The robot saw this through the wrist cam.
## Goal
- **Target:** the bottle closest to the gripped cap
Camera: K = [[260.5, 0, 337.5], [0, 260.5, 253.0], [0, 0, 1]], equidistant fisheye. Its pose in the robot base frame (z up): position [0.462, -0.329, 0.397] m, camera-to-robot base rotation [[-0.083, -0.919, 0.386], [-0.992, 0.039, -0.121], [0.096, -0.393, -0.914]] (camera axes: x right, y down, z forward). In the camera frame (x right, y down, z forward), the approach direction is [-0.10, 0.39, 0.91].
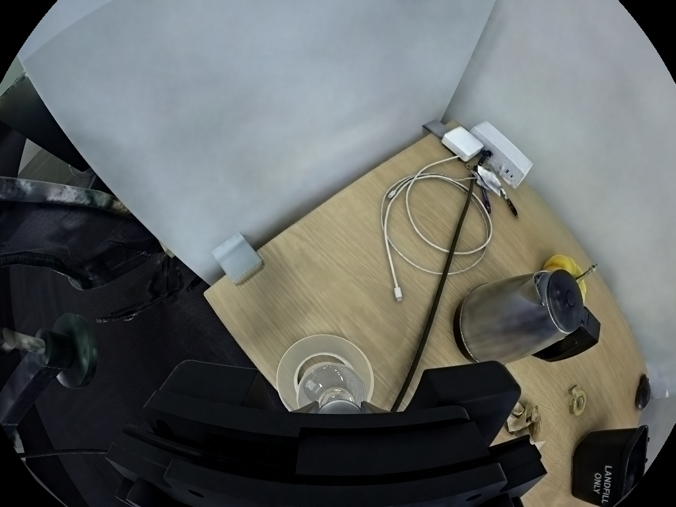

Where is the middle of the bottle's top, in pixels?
(337, 406)
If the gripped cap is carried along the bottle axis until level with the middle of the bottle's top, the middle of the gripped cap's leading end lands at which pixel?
(334, 410)
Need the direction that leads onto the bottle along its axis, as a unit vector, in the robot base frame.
[0.00, 0.00, -1.00]
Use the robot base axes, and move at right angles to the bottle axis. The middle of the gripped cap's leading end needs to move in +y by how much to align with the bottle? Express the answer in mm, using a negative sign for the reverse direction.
-2
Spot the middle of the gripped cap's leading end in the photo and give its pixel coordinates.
(339, 421)
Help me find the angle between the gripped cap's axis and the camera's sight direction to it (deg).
8
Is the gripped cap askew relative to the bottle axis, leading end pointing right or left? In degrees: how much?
Unclear from this view: probably between 14 deg left and 17 deg right. A closer look or another angle would help.
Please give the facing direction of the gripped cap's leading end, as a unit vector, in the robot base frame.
[-0.10, -0.09, -0.99]
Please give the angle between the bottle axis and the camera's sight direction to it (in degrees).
12
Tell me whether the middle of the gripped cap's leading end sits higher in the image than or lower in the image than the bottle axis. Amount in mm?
3 mm lower
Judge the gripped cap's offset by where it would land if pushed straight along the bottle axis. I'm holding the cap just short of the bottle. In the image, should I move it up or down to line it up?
up
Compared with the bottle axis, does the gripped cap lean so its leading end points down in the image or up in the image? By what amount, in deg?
Unclear from this view: probably between 1 deg up and 29 deg down. A closer look or another angle would help.
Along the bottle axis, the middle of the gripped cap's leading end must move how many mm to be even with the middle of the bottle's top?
Unclear when looking along the axis: roughly 22 to 42 mm. A side view would help.
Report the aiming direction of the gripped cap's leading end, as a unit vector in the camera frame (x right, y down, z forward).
[0.01, 0.48, 0.88]
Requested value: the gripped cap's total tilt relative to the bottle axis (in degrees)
8
